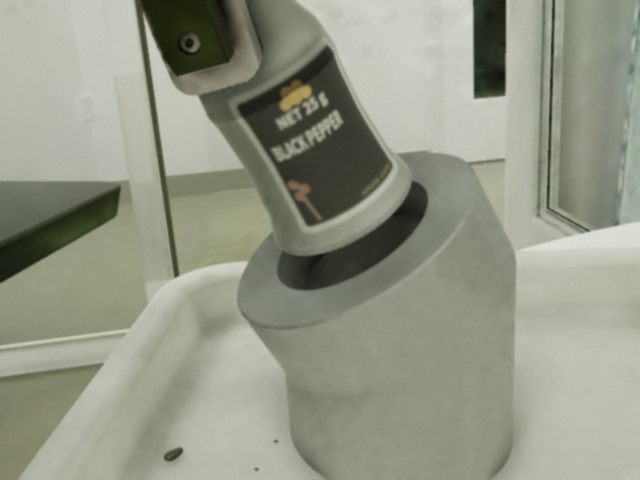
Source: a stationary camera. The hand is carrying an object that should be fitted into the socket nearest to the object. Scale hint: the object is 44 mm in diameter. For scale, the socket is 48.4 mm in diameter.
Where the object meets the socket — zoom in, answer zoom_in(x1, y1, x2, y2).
zoom_in(220, 20, 530, 330)
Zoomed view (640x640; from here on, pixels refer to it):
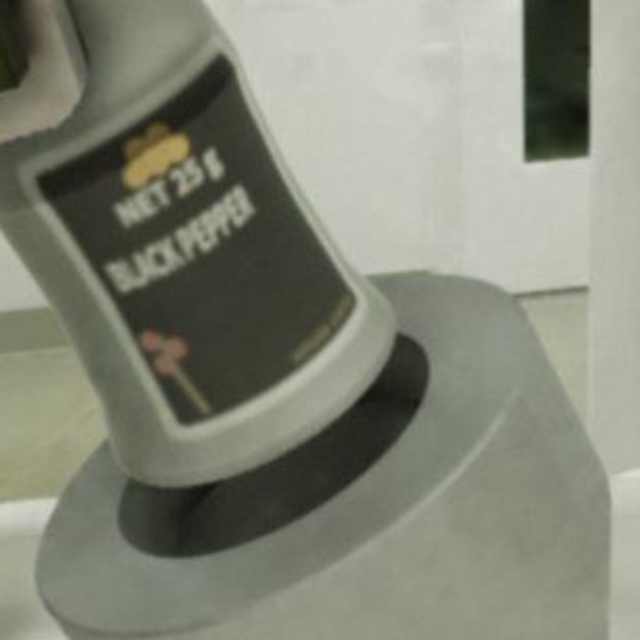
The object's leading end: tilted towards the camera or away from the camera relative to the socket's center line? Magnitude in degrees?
Away, 2 degrees
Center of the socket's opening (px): (268, 437)
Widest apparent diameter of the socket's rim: 354 px
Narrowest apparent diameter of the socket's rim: 154 px
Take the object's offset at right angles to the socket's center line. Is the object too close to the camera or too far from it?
Too far
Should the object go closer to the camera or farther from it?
Closer
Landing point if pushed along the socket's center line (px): (267, 407)
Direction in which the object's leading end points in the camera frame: [0.46, 0.76, 0.46]
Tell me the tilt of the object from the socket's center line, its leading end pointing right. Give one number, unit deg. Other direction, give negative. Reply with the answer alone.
-2
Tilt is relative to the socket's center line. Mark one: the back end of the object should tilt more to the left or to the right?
left
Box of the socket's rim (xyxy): [117, 330, 429, 557]
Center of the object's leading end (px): (255, 387)
